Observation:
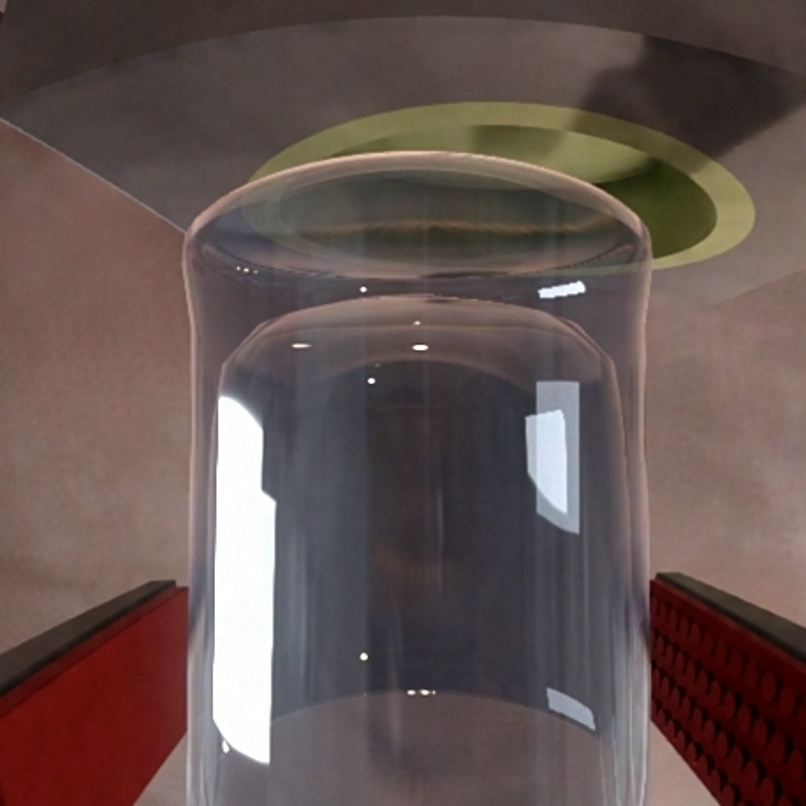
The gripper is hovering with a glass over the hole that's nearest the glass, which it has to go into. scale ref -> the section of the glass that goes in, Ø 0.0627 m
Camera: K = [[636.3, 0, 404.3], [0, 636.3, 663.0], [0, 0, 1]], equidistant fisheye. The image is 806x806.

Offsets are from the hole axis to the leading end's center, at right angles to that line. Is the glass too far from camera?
No

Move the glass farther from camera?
Yes

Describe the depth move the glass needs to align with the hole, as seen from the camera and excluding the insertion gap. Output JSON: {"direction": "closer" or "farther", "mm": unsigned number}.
{"direction": "farther", "mm": 7.2}

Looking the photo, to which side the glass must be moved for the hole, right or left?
Right

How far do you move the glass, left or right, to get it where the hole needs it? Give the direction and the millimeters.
11.4 mm right
